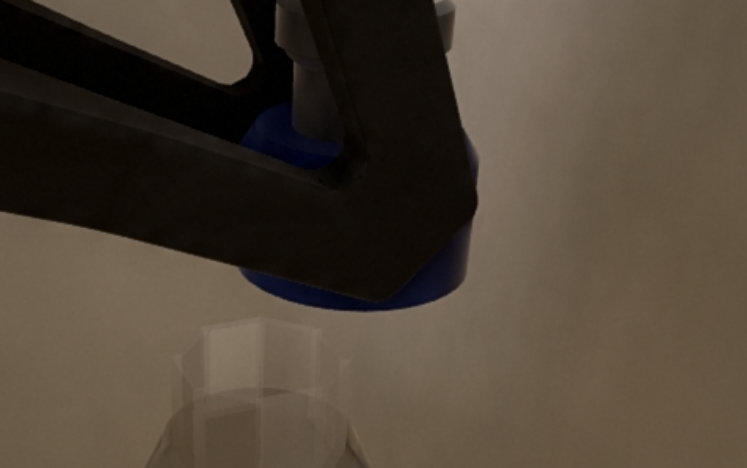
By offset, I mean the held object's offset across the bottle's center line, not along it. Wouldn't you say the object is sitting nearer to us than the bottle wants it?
No
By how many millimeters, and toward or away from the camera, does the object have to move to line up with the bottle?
2.4 mm toward the camera.
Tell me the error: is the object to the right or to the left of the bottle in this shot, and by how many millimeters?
To the right, 10.0 millimeters
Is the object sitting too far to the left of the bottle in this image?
No
